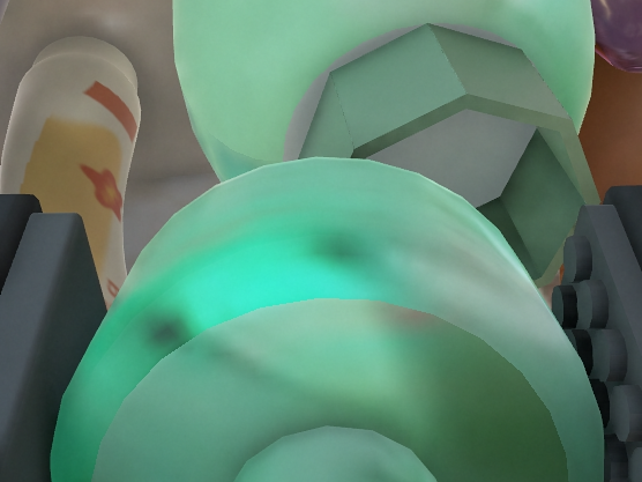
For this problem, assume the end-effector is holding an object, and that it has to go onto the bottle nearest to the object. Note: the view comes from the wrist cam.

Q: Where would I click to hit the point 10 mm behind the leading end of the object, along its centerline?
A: (331, 436)
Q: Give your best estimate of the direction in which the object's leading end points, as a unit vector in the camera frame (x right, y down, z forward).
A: [-0.06, -0.31, 0.95]
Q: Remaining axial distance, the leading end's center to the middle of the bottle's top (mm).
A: 16 mm
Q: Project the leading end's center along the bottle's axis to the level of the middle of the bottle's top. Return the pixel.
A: (304, 235)
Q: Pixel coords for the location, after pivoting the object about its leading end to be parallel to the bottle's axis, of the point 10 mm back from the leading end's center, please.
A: (351, 471)
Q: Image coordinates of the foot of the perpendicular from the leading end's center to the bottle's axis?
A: (515, 342)
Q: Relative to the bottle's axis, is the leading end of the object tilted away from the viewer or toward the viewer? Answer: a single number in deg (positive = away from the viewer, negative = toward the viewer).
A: 20
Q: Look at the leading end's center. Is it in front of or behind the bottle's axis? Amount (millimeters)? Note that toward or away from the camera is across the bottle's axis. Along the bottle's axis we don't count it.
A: 4 mm in front
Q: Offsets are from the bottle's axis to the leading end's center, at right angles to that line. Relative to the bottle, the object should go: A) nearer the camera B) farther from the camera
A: B
